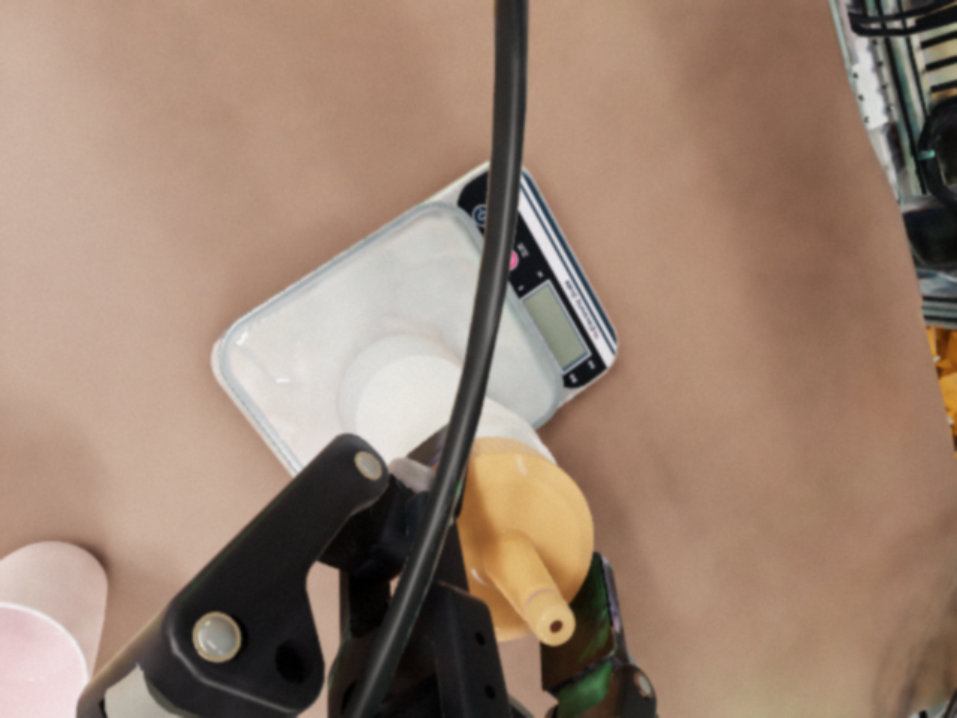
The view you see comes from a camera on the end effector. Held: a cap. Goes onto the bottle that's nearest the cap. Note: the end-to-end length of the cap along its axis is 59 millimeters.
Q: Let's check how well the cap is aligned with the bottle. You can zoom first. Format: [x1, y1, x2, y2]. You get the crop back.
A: [290, 270, 730, 710]
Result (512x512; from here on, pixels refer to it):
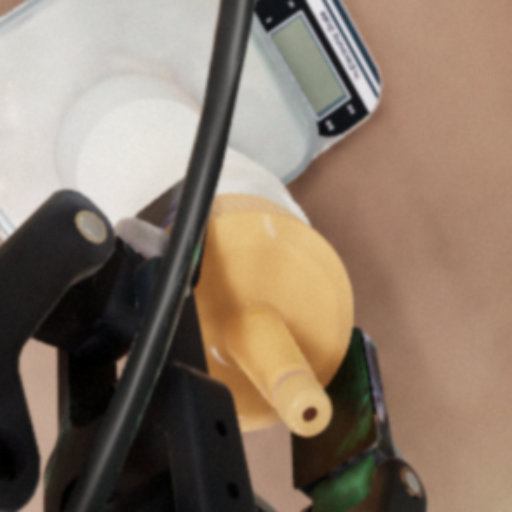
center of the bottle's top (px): [220, 250]
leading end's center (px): [228, 296]
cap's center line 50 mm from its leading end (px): [293, 390]
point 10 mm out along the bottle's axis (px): [231, 263]
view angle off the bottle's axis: 26.3°
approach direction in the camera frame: [-0.29, -0.15, 0.94]
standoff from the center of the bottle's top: 22.4 mm
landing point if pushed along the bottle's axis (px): [204, 264]
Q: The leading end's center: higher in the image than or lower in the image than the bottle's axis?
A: lower
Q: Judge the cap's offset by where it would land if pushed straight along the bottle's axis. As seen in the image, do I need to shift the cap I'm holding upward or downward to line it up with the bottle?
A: upward
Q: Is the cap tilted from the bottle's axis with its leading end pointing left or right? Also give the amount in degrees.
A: right, 3.5°
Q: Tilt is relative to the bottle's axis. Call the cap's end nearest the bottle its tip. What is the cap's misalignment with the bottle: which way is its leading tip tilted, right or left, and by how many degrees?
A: Right, 3.5 degrees
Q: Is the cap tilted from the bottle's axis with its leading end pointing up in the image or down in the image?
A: down
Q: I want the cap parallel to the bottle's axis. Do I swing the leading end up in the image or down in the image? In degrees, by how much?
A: up, 2.8°
